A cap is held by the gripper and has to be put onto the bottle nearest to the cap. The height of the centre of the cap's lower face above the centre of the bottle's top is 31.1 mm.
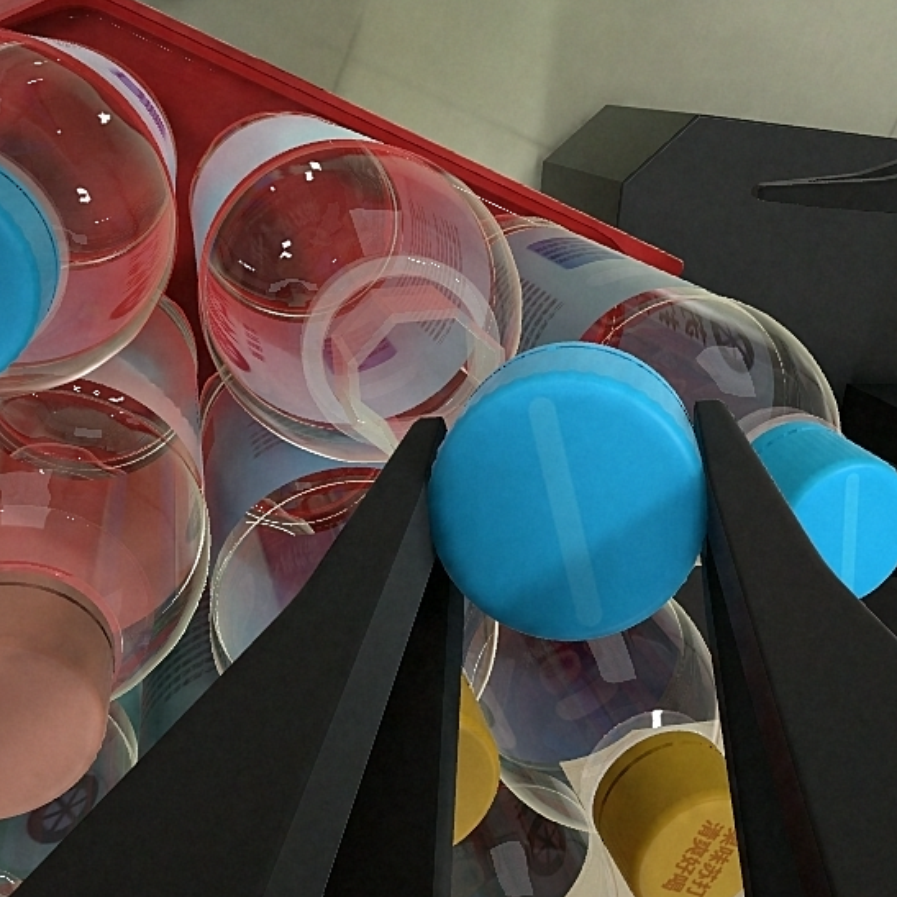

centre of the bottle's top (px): [429, 387]
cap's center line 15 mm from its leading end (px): [568, 499]
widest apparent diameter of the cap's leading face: 246 px
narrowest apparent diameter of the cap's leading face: 236 px
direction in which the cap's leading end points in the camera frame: [0.04, -0.23, 0.97]
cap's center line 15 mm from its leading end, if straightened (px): [623, 512]
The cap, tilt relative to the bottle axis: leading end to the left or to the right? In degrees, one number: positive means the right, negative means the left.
22.4
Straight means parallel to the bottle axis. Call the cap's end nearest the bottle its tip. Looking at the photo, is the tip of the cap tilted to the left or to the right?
To the right.
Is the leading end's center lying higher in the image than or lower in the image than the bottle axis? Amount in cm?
0.16 cm lower
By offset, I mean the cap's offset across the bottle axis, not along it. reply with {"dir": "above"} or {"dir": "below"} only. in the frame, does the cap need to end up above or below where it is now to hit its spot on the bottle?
{"dir": "above"}
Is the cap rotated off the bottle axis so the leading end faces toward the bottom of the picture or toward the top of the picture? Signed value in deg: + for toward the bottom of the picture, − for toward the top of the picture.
7.3
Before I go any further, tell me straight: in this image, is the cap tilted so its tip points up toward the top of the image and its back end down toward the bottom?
No
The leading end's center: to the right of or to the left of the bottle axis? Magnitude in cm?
1.07 cm right
